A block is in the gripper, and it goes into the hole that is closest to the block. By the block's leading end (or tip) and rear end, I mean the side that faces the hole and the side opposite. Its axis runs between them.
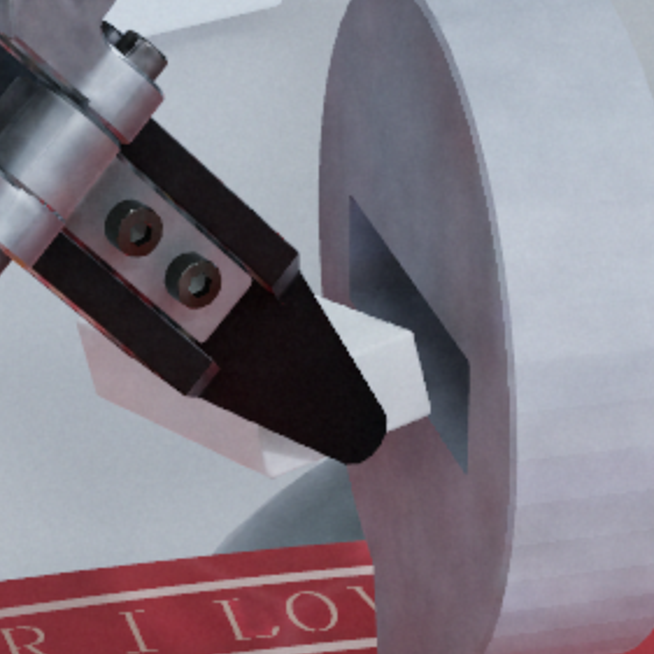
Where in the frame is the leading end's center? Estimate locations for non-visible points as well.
(325, 333)
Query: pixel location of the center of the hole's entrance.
(405, 328)
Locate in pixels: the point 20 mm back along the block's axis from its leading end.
(186, 390)
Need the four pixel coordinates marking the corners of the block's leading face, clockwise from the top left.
(226, 260), (414, 329), (434, 414), (246, 337)
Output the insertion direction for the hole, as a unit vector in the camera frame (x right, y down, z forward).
[0.96, -0.13, 0.24]
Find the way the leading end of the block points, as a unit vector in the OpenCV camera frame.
[0.85, -0.39, 0.36]
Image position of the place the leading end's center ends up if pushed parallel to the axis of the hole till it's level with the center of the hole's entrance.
(404, 325)
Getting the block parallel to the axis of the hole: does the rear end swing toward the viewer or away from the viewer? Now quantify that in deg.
away, 10.1 deg
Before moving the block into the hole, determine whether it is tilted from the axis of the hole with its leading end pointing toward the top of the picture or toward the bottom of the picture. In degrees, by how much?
up, 14.7 deg
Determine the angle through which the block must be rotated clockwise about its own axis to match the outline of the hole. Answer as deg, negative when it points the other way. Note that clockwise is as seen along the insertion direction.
+10.4
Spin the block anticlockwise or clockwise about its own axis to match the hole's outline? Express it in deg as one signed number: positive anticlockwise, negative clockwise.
-10.4
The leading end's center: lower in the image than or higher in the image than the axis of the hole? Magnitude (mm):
0 mm
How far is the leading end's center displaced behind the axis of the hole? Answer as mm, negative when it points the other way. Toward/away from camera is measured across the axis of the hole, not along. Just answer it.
+1
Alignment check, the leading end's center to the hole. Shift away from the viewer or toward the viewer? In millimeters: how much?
toward, 1 mm
